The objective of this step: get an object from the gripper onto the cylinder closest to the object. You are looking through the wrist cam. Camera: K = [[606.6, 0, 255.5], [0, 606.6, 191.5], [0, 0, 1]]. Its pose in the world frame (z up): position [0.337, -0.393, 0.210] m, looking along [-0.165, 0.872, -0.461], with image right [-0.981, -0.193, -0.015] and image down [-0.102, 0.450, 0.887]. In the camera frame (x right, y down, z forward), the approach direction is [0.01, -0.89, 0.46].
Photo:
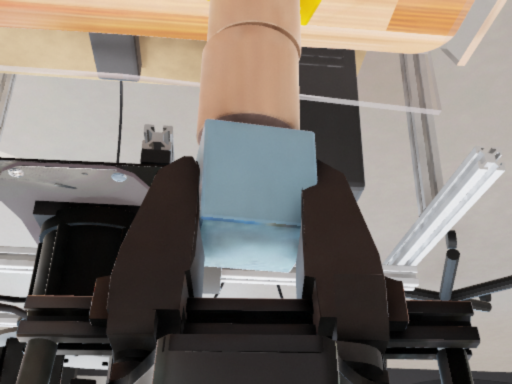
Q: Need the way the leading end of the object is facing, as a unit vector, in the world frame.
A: [0.00, 0.03, -1.00]

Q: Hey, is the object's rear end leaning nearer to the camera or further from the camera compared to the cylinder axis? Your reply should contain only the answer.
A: nearer

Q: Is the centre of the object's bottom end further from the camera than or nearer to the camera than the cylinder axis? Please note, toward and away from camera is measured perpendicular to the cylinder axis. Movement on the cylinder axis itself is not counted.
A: further

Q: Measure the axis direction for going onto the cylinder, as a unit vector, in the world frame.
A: [0.00, 0.00, -1.00]

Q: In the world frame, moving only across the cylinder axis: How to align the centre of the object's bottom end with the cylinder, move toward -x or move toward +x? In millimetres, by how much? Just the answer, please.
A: 0.7 mm +x

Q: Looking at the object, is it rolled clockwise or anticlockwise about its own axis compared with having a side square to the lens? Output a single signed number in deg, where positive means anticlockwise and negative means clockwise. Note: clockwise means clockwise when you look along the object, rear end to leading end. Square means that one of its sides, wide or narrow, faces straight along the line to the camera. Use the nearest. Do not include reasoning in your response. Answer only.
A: -11

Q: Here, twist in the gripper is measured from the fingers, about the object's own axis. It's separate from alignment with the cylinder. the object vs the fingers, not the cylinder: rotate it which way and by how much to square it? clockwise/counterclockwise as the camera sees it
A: counterclockwise, 11°

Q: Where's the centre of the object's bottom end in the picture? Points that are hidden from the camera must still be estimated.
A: (249, 154)

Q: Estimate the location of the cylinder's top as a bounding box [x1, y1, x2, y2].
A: [196, 112, 300, 168]

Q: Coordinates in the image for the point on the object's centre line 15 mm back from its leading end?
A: (249, 201)

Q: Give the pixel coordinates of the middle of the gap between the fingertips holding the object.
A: (251, 186)

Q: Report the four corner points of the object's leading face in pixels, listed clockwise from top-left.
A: (205, 116), (315, 130), (287, 186), (192, 175)

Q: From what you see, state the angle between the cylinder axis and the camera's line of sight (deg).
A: 58

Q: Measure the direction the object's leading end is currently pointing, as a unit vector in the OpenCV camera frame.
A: [0.01, -0.87, 0.48]

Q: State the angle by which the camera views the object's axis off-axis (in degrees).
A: 57

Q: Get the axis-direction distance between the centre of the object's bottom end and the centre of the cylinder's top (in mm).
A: 3.4

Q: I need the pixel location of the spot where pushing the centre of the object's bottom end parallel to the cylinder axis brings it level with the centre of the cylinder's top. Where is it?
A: (250, 144)
